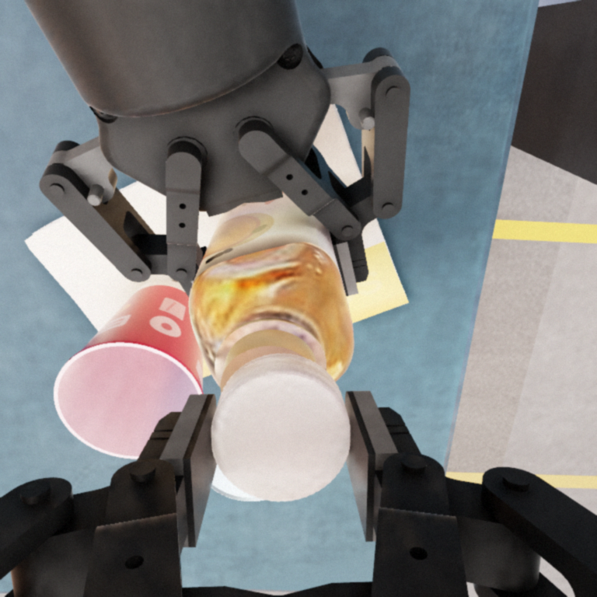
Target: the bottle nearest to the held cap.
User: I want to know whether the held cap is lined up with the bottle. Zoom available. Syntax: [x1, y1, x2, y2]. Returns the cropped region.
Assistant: [170, 260, 420, 510]
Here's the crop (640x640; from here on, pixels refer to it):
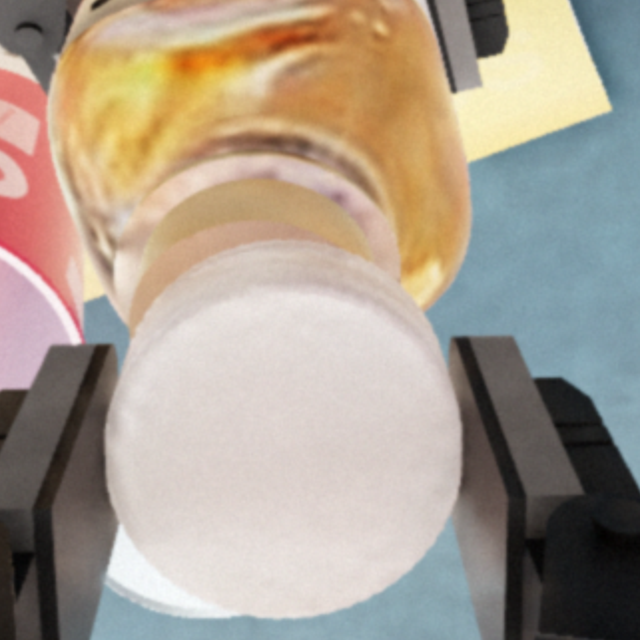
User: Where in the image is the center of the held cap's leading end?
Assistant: [285, 393]
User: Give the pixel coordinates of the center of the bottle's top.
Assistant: [256, 329]
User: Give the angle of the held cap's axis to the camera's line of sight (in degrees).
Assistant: 25°
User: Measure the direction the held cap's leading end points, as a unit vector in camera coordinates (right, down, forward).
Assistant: [-0.03, -0.20, 0.98]
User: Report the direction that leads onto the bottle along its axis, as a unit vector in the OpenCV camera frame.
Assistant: [-0.01, -0.46, 0.89]
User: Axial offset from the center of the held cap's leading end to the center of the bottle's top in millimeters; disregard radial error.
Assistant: 10 mm
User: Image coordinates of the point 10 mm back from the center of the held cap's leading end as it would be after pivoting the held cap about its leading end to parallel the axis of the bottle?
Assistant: [283, 453]
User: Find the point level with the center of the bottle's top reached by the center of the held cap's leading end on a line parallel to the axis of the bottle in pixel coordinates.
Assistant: [286, 339]
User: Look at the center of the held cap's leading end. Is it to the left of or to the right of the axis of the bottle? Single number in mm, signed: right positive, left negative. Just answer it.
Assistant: 4
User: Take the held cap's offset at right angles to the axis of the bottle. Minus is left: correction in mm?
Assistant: -4 mm
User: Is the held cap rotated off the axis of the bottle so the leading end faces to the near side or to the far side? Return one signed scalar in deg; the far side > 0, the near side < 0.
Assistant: 16
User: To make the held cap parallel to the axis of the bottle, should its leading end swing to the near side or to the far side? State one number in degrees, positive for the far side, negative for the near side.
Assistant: -16
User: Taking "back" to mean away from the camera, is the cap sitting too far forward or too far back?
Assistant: too far back
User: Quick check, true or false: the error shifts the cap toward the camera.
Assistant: False
